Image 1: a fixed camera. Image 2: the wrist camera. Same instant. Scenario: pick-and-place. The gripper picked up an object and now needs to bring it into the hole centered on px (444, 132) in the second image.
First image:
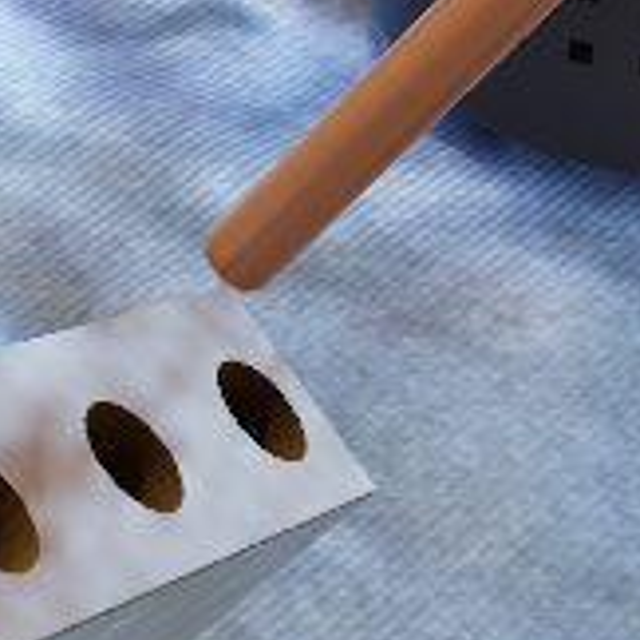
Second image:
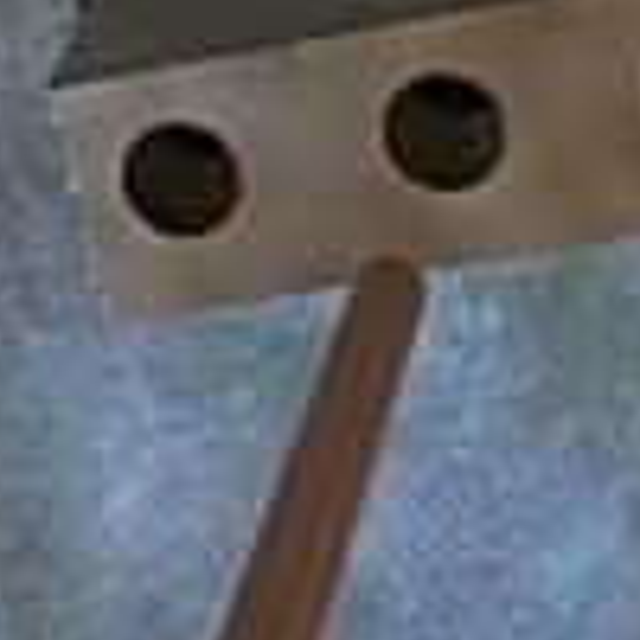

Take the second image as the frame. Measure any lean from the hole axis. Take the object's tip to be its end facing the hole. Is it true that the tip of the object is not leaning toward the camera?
No
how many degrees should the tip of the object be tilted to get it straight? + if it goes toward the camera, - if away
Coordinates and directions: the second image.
-7°
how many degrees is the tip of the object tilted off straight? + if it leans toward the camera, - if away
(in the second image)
+7°
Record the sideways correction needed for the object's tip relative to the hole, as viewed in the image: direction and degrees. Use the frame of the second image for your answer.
Left, 5°
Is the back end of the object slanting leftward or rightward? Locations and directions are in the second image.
It slants leftward.
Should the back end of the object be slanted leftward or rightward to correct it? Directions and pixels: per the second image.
It should be slanted rightward.
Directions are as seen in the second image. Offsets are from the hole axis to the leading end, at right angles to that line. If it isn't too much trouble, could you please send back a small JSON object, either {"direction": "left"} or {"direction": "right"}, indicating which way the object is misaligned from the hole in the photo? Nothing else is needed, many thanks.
{"direction": "left"}
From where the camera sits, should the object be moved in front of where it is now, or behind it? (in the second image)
in front
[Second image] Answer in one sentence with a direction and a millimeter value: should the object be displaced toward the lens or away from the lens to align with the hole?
It should be displaced 8 mm toward the lens.
